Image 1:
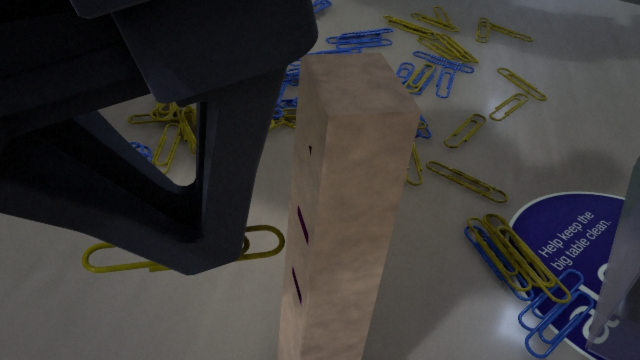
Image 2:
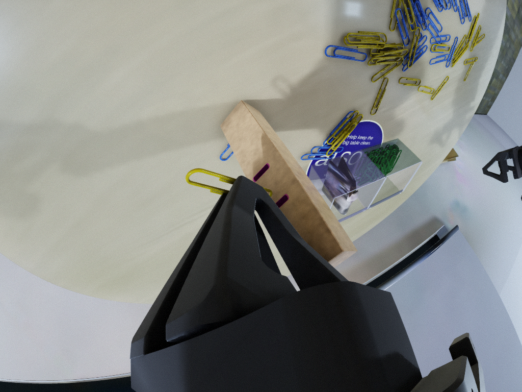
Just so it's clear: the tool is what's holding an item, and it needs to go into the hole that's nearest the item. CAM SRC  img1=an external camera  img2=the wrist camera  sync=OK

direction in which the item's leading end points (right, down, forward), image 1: [0.96, -0.09, 0.26]
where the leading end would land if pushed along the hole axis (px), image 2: [275, 199]
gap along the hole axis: 4.9 mm
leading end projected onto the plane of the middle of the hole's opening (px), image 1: [302, 236]
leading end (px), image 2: [269, 197]
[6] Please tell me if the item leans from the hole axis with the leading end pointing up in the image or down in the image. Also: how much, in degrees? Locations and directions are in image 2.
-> 1° up
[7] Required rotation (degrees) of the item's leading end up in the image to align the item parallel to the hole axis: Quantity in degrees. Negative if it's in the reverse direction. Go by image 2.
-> -1
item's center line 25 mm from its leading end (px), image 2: [234, 188]
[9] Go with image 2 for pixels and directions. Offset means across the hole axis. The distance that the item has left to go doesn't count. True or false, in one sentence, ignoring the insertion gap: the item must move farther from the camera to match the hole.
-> False, it must not move farther from the camera.
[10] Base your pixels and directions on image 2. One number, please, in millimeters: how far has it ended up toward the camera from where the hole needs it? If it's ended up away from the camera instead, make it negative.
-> -3.5 mm
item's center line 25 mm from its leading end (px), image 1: [188, 249]
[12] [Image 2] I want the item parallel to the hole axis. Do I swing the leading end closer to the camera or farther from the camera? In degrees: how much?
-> 0°
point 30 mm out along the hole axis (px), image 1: [187, 236]
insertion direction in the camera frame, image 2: [0.66, 0.19, 0.73]
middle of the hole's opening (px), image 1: [302, 224]
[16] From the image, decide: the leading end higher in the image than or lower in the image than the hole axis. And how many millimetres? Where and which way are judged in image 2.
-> 1.8 mm higher
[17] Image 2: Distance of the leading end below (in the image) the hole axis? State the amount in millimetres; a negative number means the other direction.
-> -1.8
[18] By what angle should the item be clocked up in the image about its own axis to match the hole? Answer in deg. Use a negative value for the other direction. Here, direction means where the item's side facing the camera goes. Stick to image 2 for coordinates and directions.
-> 4
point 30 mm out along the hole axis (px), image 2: [238, 192]
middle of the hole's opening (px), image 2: [278, 204]
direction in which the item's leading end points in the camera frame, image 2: [0.67, 0.18, 0.72]
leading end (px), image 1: [284, 238]
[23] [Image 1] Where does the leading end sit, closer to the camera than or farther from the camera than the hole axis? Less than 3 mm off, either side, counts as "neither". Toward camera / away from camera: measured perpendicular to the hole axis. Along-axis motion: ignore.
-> neither
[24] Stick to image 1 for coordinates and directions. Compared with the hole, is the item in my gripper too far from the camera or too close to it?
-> It's too far from the camera.
